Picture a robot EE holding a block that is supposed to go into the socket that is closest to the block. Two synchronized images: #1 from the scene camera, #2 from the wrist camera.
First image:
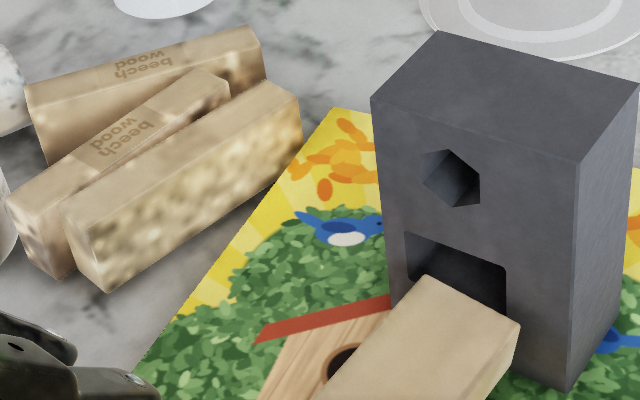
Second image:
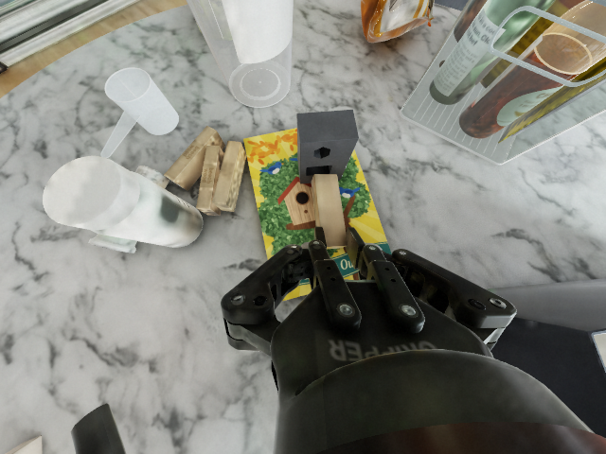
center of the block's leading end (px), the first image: (468, 318)
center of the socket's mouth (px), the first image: (454, 273)
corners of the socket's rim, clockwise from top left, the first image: (403, 229), (506, 267), (506, 318), (408, 279)
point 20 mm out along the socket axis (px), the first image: (408, 332)
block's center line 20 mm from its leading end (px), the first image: (421, 377)
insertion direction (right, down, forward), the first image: [0.57, -0.59, 0.57]
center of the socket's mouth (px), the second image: (318, 170)
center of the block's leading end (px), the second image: (323, 177)
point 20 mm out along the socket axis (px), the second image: (321, 188)
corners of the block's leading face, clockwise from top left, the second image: (314, 173), (337, 174), (332, 181), (310, 181)
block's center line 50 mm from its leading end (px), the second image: (329, 222)
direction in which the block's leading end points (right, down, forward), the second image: [-0.09, -0.96, 0.26]
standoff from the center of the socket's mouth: 4.3 mm
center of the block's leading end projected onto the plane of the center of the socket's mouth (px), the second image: (323, 174)
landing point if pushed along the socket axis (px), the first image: (477, 305)
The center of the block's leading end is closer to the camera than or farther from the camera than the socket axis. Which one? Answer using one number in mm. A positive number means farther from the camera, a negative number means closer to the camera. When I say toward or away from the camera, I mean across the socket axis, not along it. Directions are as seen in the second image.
+8.4
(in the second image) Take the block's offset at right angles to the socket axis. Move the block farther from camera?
No
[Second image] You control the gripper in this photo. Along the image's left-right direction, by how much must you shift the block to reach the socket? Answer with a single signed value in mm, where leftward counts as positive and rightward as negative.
+4.2 mm
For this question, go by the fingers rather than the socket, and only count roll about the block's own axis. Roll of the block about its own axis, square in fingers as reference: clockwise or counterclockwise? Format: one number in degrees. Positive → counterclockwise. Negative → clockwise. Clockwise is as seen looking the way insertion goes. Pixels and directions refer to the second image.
-9
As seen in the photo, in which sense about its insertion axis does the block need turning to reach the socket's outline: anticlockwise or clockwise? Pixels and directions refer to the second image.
anticlockwise
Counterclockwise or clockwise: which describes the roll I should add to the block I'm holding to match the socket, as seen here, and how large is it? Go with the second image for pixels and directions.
Counterclockwise, 9°.
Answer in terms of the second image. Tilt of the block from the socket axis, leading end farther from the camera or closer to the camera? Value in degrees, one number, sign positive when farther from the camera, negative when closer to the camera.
+1
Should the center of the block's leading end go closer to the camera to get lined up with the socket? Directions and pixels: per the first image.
yes
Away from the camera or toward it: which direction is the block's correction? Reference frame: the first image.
Toward the camera.
